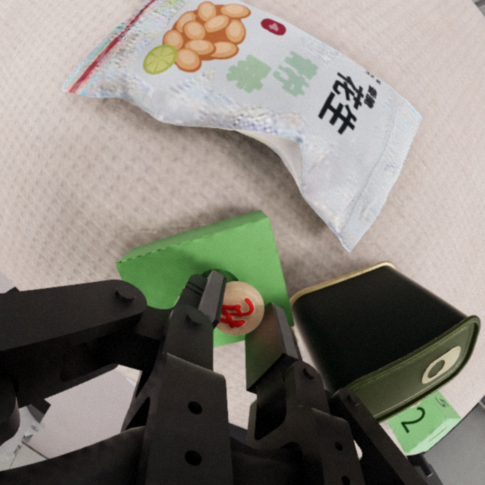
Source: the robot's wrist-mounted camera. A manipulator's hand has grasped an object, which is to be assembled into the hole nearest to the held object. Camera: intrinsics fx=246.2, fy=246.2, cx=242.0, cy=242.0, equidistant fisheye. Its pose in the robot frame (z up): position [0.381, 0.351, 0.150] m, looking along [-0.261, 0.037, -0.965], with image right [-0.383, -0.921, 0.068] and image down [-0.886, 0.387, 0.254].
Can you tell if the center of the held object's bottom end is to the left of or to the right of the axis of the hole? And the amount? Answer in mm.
right, 9.2 mm

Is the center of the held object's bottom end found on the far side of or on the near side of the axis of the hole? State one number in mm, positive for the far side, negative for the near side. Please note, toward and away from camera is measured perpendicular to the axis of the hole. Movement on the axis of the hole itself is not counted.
-2.2

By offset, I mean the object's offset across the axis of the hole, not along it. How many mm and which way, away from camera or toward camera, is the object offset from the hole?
2.2 mm toward the camera.

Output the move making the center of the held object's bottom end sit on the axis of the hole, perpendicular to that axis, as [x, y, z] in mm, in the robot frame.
[1.6, 9.3, 0.0]

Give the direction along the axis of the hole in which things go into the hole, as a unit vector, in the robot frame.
[0.00, 0.00, -1.00]

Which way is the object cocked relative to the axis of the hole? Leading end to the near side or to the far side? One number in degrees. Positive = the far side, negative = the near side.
3

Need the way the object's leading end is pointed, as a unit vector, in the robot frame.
[-0.06, -0.01, -1.00]

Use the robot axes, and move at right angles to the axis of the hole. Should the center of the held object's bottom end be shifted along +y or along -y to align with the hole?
+y
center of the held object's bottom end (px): [236, 303]
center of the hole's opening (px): [217, 291]
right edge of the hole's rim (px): [241, 291]
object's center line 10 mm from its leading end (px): [236, 313]
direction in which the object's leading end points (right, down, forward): [-0.03, -0.20, 0.98]
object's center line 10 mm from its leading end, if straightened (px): [237, 314]
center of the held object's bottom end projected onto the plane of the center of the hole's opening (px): [234, 287]
